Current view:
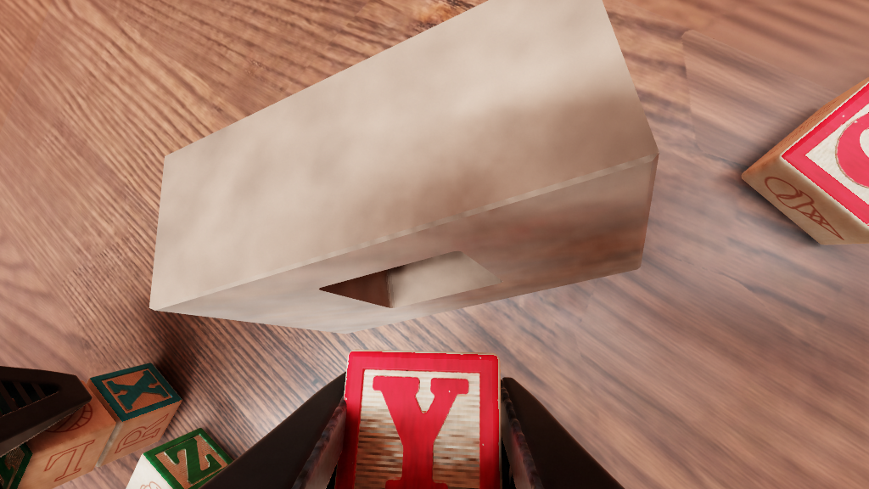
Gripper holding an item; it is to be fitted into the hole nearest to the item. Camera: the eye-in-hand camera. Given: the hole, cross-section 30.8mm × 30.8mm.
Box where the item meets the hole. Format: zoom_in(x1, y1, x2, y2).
zoom_in(200, 59, 630, 489)
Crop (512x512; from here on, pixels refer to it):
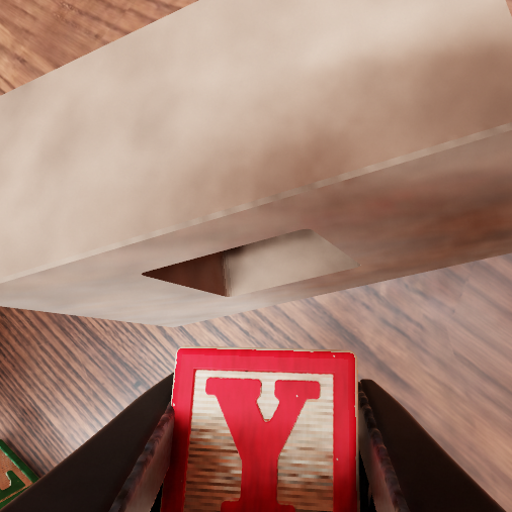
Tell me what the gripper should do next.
Tilt the item's rear end 10° right, pivoting on its leading end. Turn it 17° counterclockwise, as seen from its rear end. Shift the item 0.9 mm left and 8.4 mm toward the camera. Then push it straight in.
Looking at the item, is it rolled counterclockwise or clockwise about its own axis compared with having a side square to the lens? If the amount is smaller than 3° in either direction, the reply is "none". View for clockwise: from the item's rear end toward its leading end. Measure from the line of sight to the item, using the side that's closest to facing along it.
Counterclockwise
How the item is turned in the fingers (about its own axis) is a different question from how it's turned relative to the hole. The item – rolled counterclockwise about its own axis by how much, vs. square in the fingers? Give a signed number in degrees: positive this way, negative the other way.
6
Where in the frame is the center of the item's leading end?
(276, 354)
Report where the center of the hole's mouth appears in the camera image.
(260, 269)
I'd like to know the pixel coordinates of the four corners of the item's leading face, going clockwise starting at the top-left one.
(174, 344), (357, 349), (354, 361), (218, 357)
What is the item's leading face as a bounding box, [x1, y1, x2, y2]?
[174, 344, 357, 361]
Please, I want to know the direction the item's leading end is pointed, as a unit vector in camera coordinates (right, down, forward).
[0.04, -0.94, 0.33]
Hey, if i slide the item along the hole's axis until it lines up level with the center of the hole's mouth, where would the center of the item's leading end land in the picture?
(266, 279)
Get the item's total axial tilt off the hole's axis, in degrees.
10°
